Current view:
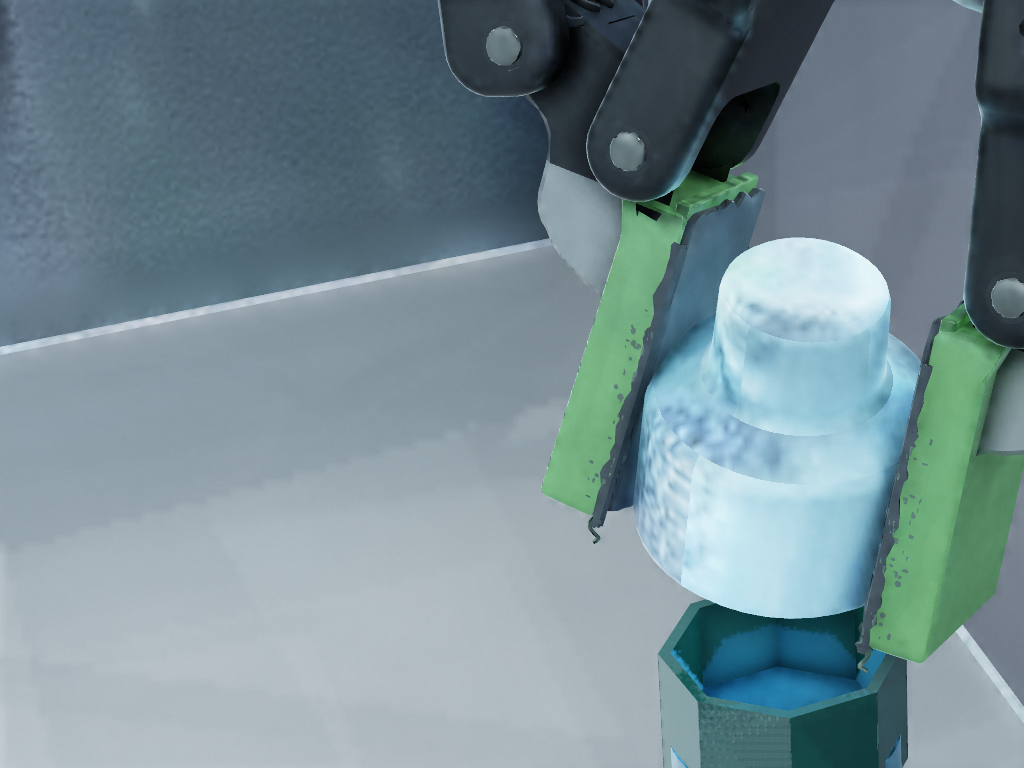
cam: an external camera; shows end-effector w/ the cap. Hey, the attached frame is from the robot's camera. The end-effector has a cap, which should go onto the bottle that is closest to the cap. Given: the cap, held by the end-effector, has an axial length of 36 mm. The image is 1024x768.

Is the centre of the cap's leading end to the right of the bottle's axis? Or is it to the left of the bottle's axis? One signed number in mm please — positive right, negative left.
0
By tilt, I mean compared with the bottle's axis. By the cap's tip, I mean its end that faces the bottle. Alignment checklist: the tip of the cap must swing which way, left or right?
right
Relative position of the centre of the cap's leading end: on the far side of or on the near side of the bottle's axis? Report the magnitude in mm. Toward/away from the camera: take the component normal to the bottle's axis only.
2 mm to the far side
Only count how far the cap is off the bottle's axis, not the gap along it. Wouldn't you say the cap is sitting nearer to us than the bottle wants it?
No
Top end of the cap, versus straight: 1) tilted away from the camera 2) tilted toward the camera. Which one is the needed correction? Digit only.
1
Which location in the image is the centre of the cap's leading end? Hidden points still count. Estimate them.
(780, 523)
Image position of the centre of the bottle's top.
(781, 647)
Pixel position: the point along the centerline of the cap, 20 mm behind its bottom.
(794, 392)
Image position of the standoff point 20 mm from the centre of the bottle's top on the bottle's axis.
(776, 504)
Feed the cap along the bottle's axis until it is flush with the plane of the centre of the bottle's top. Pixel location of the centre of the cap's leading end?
(784, 639)
